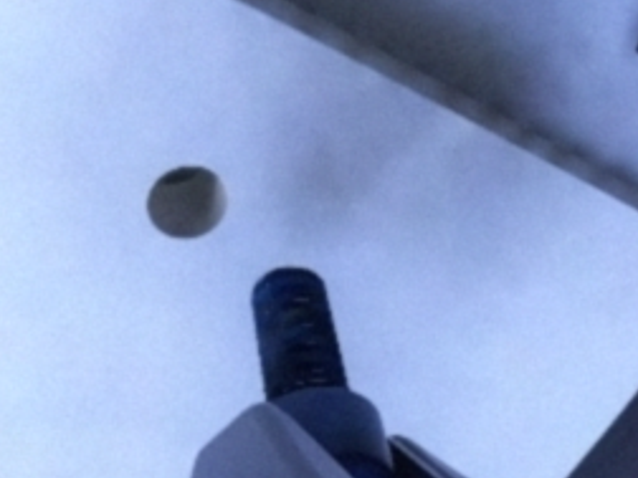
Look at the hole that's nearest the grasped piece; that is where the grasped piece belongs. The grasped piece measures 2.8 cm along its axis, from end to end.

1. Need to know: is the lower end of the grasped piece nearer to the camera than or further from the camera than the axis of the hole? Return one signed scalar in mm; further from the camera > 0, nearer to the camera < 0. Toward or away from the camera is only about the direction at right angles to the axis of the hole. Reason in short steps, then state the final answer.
Leading end at x=287, y=292, hole at x=188, y=203
Gap along the axis ≈ 9.9 mm
Pushed straight in, it lands at x=268, y=245
Its miss has a component of 66.9 px further from the camera
Scale that way ≈ 7.55 px/mm
Offset = 66.9 / 7.55 = 8.9 mm
Answer: 8.9
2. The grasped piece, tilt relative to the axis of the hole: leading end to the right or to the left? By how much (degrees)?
right, 7 degrees
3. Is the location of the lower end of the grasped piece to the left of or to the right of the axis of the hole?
right
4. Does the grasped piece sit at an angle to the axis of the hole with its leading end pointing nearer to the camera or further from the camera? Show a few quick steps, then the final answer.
Leading end at x=287, y=292
20 mm back along its center line: x=314, y=430
If it were straight, that would be at x=334, y=408
The difference has a component of 15.6 px further from the camera
At about 7.81 px/mm, that's 15.6 / 7.81 = 2.0 mm
Its rear end leans asin(2.0 / 20) = 6° that way, so its leading end points nearer to the camera
Answer: nearer
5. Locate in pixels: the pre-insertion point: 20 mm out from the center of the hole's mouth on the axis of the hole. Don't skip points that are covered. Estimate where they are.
x=217, y=302
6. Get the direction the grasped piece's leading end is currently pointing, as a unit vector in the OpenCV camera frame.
[-0.02, -0.46, 0.89]
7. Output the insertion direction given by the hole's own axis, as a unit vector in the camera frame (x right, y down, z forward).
[-0.10, -0.34, 0.94]
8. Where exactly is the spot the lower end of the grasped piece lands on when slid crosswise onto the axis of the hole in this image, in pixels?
x=201, y=248
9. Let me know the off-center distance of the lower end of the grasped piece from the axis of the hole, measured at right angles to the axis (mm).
11.3 mm
